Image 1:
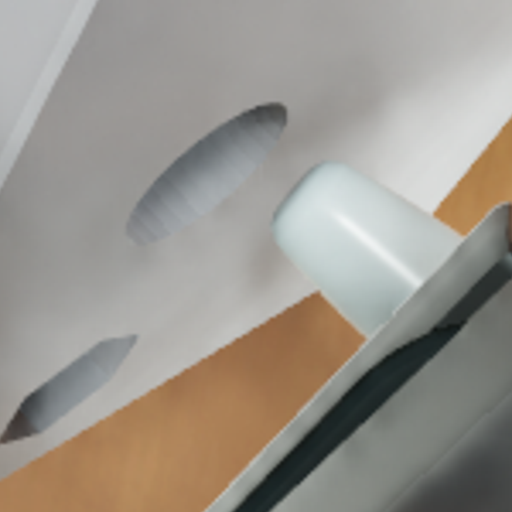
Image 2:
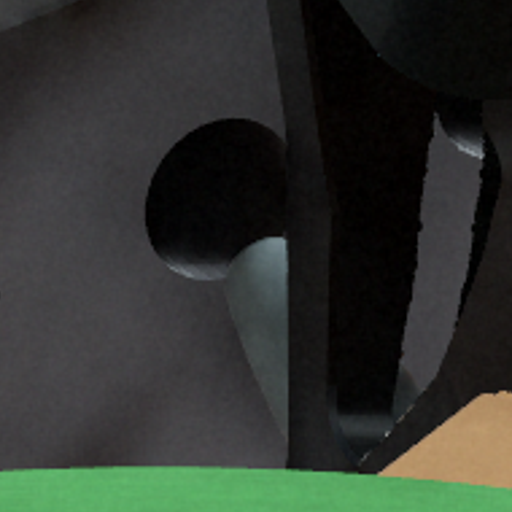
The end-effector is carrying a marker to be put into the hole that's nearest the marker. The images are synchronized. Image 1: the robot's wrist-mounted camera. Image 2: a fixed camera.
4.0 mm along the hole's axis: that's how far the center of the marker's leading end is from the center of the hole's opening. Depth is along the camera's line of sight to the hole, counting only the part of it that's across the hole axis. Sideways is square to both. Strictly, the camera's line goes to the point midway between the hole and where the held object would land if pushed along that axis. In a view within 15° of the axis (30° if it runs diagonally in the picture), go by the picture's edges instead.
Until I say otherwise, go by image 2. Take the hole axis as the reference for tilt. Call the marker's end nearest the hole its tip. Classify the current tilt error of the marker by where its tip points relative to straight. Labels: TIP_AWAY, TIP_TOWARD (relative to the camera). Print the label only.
TIP_TOWARD
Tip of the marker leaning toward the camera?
Yes
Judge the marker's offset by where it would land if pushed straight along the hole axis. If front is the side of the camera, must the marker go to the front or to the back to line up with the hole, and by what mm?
To the front, 4.4 mm.
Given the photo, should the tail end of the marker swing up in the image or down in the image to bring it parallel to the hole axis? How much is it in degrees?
Up, 16°
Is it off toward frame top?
No
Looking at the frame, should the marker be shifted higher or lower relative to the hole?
Higher
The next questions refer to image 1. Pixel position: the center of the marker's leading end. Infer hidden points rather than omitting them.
(293, 189)
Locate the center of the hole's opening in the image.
(208, 174)
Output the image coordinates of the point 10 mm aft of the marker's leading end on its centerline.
(397, 273)
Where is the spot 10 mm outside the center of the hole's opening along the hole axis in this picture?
(302, 276)
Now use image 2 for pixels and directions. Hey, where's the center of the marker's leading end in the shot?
(259, 263)
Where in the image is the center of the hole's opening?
(221, 199)
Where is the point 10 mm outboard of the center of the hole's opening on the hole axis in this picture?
(275, 238)
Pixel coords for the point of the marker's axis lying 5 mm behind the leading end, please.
(282, 300)
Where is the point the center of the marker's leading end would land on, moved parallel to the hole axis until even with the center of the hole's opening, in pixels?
(238, 247)
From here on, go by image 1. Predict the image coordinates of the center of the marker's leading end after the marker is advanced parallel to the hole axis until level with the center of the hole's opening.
(257, 150)
